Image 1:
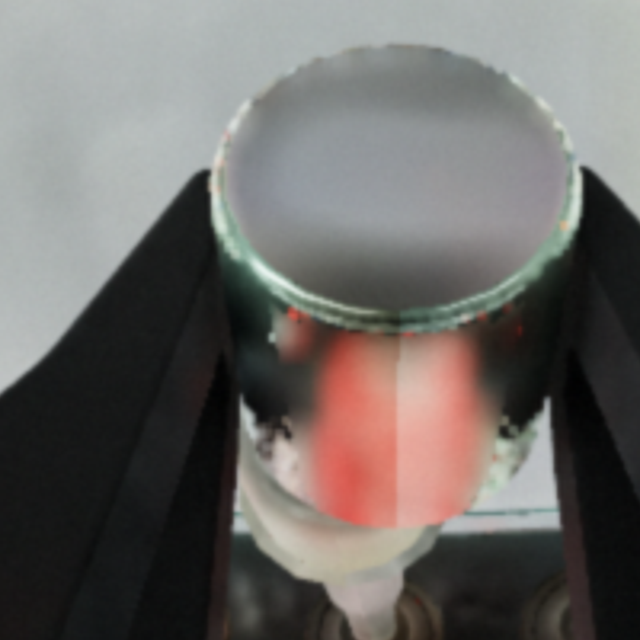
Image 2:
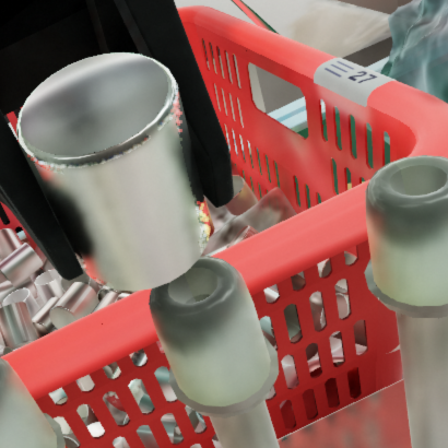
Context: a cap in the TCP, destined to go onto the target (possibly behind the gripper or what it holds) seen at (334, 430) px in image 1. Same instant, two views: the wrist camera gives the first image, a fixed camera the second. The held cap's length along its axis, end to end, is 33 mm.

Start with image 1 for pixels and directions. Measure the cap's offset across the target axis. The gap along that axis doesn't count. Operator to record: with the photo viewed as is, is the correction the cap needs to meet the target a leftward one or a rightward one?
Leftward
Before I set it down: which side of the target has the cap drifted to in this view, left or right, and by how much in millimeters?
Right, 5.7 millimeters
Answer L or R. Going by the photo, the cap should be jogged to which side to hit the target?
L
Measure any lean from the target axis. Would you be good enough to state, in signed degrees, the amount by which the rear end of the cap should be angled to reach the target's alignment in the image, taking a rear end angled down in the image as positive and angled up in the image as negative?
+14°
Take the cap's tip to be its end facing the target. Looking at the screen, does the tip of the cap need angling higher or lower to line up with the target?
Higher
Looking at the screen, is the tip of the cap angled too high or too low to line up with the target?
Too low
